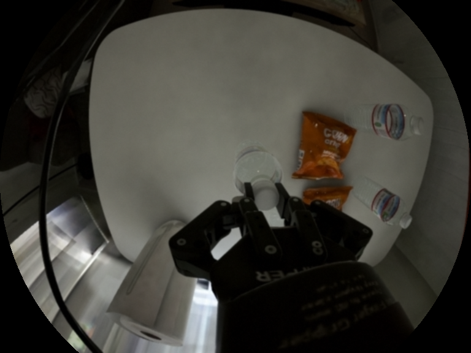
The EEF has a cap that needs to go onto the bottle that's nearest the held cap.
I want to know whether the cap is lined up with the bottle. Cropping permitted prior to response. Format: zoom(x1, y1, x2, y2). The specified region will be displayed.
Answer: zoom(200, 130, 300, 230)
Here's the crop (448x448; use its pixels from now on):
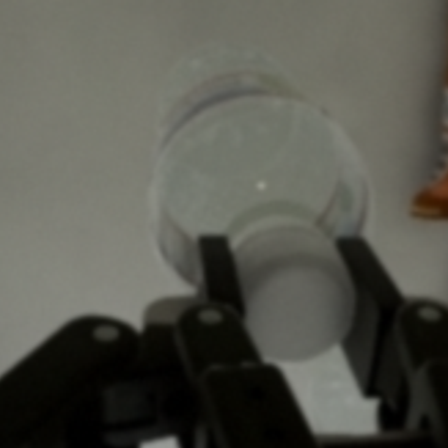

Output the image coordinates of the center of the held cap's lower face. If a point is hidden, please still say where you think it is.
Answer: (283, 280)

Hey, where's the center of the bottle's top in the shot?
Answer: (278, 261)

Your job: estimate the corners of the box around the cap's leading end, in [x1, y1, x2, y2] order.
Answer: [221, 224, 343, 333]

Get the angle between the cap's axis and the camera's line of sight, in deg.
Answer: 29

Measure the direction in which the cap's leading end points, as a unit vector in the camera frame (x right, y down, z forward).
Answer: [0.00, -0.36, 0.93]

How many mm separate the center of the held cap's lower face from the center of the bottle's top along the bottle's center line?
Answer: 6 mm

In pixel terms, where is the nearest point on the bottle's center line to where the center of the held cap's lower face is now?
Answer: (281, 272)

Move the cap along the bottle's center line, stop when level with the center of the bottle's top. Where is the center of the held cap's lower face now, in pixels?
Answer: (279, 269)
